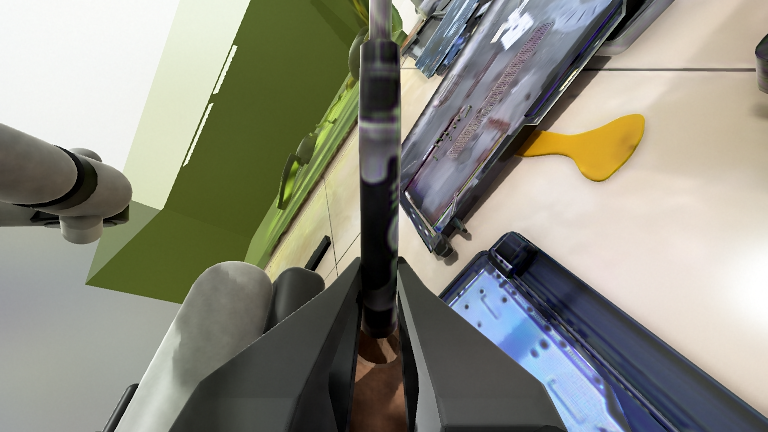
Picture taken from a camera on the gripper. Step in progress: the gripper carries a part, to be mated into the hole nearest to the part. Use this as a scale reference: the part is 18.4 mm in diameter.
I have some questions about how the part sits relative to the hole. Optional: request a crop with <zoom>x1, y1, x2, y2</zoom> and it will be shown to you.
<zoom>300, 190, 490, 380</zoom>
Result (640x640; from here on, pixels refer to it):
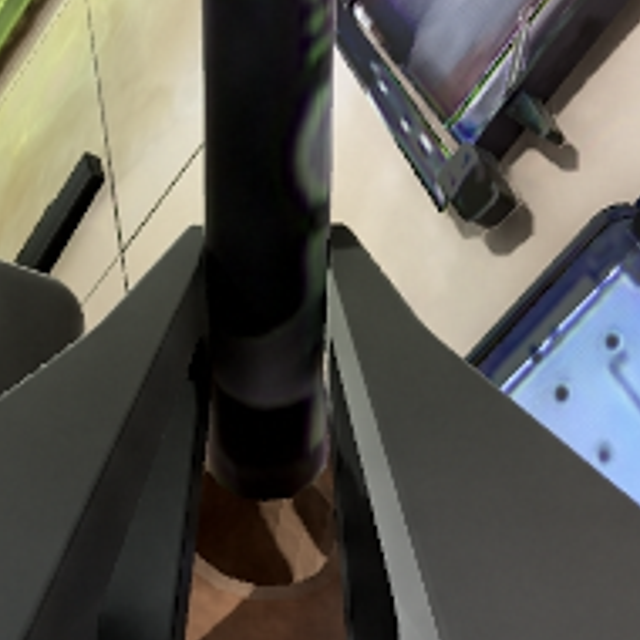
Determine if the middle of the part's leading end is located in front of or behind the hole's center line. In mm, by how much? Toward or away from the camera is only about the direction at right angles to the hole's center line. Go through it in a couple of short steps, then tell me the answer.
Leading end at (266,454), hole at (260,517)
Gap along the axis ≈ 8.2 mm
Pushed straight in, it lands at (258,498)
Its miss has a component of 18.6 px away from the viewer
Scale that way ≈ 5.08 px/mm
Offset = 18.6 / 5.08 = 3.7 mm
=> behind, 3.7 mm
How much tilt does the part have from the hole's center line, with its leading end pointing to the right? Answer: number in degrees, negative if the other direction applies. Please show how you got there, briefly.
Leading end at (266,454)
50 mm back along its center line: (267,165)
If it were straight, that would be at (328,147)
The difference has a component of 54.4 px to the left
At about 7.75 px/mm, that's 54.4 / 7.75 = 7.0 mm
Its back end leans asin(7.0 / 50) = 8° that way, so its leading end points to the right
=> 8
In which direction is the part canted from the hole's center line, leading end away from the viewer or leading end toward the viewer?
away
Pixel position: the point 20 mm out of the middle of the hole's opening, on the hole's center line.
(282,405)
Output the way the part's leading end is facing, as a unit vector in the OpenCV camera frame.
[-0.01, 0.91, 0.42]
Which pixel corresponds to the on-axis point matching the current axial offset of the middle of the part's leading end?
(269,473)
